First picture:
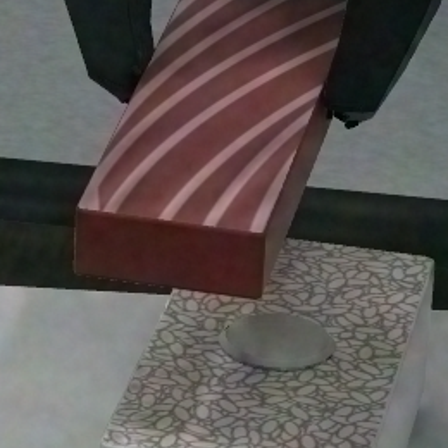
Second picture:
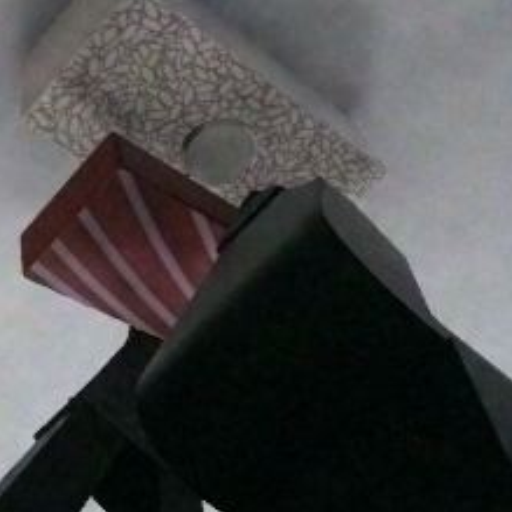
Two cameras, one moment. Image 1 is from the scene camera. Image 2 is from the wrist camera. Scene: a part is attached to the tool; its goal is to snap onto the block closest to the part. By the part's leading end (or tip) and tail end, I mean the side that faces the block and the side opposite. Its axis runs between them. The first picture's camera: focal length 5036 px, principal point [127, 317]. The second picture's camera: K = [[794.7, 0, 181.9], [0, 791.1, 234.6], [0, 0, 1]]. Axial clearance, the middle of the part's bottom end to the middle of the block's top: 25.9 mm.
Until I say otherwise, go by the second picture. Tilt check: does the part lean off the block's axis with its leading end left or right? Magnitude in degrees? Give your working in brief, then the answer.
Leading end at [233, 278]
10 mm back along its center line: [248, 317]
If it were straight, that would be at [248, 316]
The difference has a component of 0.4 px right
At about 5.89 px/mm, that's 0.4 / 5.89 = 0.1 mm
Its tail end leans asin(0.1 / 10) = 1° that way, so its leading end points left
=> 1 degree left

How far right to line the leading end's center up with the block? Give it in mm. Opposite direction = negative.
6.1

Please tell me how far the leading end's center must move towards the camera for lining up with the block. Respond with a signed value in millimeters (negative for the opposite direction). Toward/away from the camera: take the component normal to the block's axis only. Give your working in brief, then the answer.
The second picture: leading end at [233, 278], block at [220, 155]
The first picture: leading end at [220, 165], block at [278, 336]
Let g be the gap along the axis, d the offset away from the second picture's camera, and s the offset to the right in the second picture
s ≈ -6.1 mm
In the second picture it looks 21.2 mm out along the axis: 0.59 g + 0.81 d + 0.03 s = 21.2
In the first picture it looks 22.3 mm out along the axis: 0.9 g - 0.35 d - 0.27 s = 22.3
Solving: g = 25.9 mm, d = 7.5 mm
=> 7.5

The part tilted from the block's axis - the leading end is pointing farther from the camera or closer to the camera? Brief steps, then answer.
Leading end at [233, 278]
10 mm back along its center line: [248, 317]
If it were straight, that would be at [248, 316]
The difference has a component of 1.2 px farther from the camera
At about 3.98 px/mm, that's 1.2 / 3.98 = 0.3 mm
Its tail end leans asin(0.3 / 10) = 2° that way, so its leading end points closer to the camera
=> Closer

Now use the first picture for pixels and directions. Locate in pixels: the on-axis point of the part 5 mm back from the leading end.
[221, 131]

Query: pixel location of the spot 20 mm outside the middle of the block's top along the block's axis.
[287, 203]

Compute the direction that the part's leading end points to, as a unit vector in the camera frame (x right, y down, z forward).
[-0.04, 0.89, 0.46]

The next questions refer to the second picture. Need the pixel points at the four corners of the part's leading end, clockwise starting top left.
[111, 128], [407, 310], [318, 382], [14, 237]

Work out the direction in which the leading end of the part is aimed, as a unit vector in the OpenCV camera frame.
[-0.21, -0.64, 0.74]

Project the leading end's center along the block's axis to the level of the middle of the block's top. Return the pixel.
[203, 194]

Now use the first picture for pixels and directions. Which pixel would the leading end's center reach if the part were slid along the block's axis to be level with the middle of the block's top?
[208, 338]

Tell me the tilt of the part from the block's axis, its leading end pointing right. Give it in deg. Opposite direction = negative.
1
